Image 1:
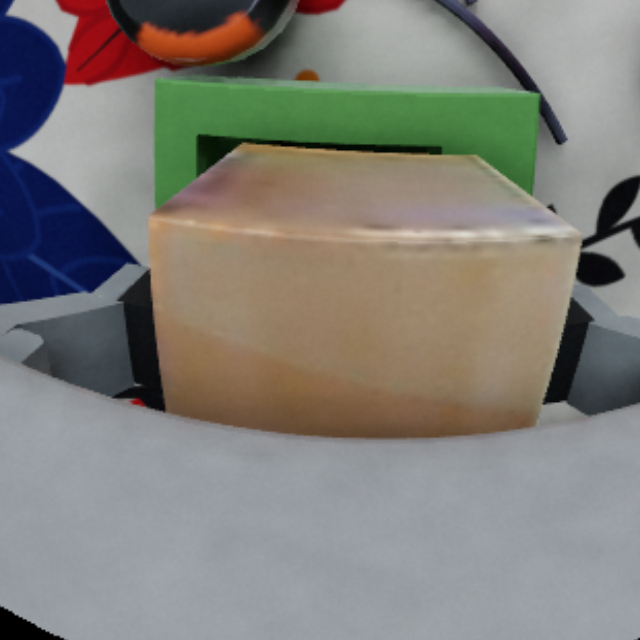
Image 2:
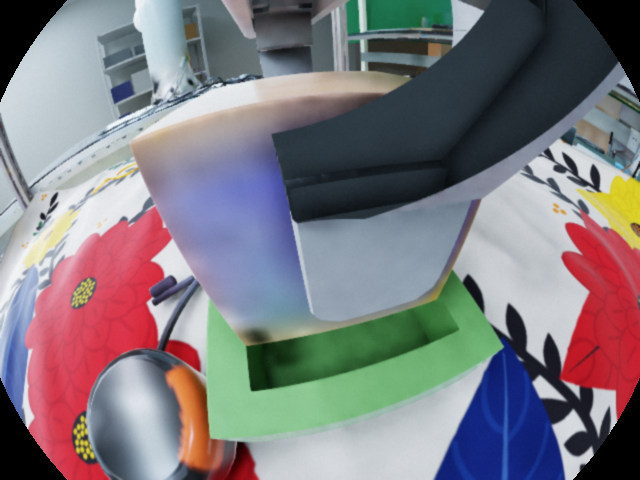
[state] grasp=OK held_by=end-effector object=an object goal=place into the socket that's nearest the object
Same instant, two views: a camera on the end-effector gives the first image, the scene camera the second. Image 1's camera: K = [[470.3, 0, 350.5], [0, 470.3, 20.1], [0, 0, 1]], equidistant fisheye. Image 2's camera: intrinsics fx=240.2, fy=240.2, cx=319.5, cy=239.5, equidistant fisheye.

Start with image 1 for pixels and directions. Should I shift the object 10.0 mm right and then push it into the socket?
Not yet. That move goes the wrong way. Shift the object 10.0 mm left. Then slide it straight in.
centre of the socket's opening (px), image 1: (314, 257)
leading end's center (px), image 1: (353, 260)
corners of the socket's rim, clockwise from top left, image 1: (196, 134), (442, 145), (423, 353), (204, 340)
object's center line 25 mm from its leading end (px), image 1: (354, 308)
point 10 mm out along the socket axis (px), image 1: (312, 273)
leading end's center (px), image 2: (324, 254)
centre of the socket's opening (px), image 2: (334, 280)
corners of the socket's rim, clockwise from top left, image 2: (242, 239), (381, 211), (459, 329), (250, 391)
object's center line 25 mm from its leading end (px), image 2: (320, 194)
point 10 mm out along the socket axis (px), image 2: (333, 260)
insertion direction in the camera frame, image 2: [0.07, 0.74, 0.67]
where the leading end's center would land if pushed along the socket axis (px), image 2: (324, 260)
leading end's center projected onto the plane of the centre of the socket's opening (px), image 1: (353, 256)
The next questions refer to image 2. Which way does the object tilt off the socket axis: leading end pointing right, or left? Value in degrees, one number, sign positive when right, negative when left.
-0.4
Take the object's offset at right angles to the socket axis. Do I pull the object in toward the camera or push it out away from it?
Pull it in toward the camera, 9.6 mm.
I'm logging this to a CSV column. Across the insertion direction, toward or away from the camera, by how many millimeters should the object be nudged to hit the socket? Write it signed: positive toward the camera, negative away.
9.6
